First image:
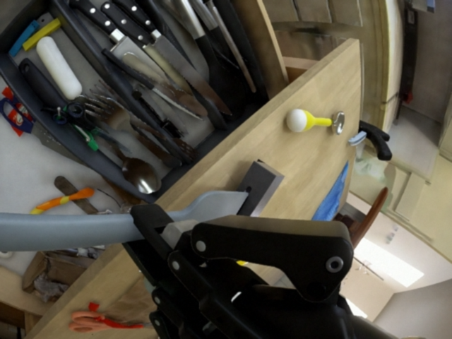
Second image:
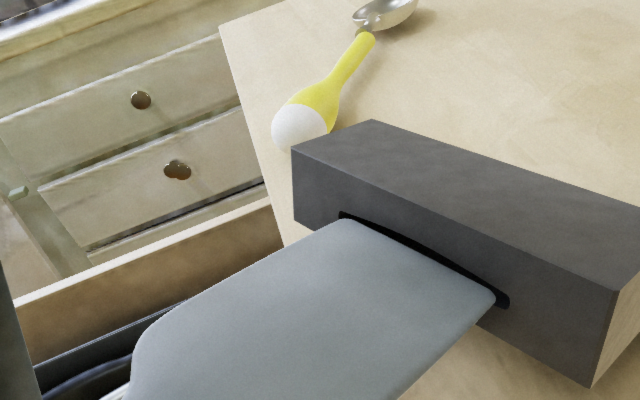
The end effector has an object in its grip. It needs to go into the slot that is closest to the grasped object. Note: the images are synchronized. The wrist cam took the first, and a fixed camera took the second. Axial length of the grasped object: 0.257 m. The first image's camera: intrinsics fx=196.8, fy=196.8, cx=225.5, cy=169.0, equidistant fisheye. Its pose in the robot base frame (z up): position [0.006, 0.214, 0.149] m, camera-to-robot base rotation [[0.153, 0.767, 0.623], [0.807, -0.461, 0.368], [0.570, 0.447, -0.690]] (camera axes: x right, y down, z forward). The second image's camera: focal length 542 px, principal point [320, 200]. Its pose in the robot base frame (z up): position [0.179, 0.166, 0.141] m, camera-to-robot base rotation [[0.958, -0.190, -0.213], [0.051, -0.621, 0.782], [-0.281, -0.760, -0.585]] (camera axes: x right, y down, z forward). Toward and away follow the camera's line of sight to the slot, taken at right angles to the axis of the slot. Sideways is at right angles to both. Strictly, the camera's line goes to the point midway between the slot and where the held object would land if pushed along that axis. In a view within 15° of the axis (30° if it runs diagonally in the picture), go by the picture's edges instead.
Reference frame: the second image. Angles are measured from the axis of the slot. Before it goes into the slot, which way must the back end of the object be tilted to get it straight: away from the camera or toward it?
The back end must be tilted 4.0° toward the camera.
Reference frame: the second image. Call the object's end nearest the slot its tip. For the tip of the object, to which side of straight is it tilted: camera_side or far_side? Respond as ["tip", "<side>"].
["tip", "camera_side"]
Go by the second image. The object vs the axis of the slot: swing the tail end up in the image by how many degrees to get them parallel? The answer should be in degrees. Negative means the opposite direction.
4.1
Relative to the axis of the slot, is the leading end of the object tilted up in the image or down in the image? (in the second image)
up
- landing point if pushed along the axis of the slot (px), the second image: [418, 248]
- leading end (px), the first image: [236, 213]
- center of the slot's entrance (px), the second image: [412, 253]
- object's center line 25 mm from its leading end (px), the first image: [222, 216]
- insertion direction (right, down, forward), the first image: [0.49, 0.04, 0.87]
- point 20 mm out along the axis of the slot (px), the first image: [226, 213]
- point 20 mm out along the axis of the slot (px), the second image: [363, 283]
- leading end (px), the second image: [414, 250]
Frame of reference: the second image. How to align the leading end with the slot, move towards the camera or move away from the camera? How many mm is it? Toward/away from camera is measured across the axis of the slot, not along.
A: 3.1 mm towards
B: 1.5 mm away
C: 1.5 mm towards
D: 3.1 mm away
D
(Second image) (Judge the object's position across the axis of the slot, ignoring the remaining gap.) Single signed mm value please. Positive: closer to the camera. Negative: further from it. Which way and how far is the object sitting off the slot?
3.1
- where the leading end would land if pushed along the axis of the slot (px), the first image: [236, 213]
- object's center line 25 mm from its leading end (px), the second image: [350, 296]
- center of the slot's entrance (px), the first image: [235, 210]
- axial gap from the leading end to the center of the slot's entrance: 1.7 mm
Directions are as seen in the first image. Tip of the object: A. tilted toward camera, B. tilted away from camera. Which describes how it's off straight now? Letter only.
A
